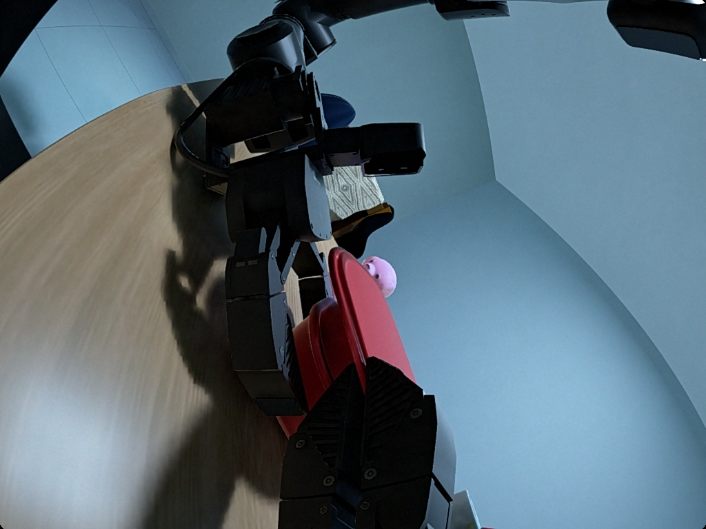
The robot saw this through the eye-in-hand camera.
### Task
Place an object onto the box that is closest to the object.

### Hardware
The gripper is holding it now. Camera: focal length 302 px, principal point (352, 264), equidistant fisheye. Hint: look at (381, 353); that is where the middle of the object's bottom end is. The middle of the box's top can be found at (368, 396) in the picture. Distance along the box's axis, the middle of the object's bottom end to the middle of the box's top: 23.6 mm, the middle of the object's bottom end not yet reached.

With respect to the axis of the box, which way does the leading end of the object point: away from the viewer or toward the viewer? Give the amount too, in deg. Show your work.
If it were straight, the object would be seen about 82° from end-on
It's seen about 76° from end-on
Its back end leans 82 - 76 = 6° toward the viewer, so its leading end points away from the viewer
Answer: 6 degrees away

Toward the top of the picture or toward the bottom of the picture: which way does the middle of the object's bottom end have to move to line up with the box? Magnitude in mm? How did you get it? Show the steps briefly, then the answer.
Leading end at (381, 353), box at (368, 396)
Gap along the axis ≈ 23.6 mm
Pushed straight on, it lands at (350, 364)
Its miss has a component of 35.4 px toward the top of the picture
Scale that way ≈ 1.34 px/mm
Offset = 35.4 / 1.34 = 26.4 mm
Answer: 26.4 mm down

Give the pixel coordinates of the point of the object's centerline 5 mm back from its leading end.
(388, 350)

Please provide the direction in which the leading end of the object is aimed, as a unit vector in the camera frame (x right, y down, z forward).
[-0.88, 0.42, 0.22]
